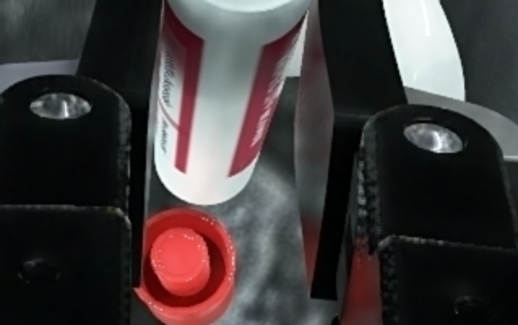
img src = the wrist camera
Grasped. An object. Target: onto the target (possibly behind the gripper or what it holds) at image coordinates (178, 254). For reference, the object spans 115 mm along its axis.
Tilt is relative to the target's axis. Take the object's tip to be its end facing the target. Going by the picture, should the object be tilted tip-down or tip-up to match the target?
tip-down
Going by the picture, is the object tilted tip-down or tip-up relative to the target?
tip-up
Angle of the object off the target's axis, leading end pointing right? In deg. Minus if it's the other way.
-6
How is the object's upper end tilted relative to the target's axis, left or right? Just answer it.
right
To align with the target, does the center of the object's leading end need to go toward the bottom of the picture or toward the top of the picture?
down
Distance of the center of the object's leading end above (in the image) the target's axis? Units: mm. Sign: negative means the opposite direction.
+16
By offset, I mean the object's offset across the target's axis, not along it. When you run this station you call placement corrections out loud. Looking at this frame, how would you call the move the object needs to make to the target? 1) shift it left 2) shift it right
1
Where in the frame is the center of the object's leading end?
(204,157)
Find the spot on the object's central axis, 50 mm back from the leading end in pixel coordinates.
(222,64)
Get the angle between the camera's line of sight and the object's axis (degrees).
15°
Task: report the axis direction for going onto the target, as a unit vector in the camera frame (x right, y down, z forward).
[0.06, 0.31, 0.95]
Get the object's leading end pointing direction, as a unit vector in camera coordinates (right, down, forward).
[-0.04, 0.28, 0.96]
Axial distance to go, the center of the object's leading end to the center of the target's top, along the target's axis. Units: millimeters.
Hard to tell when looking along the axis: probably 0 to 12 mm. A look from the side would settle it.
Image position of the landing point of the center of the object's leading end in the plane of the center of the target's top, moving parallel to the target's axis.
(205,163)
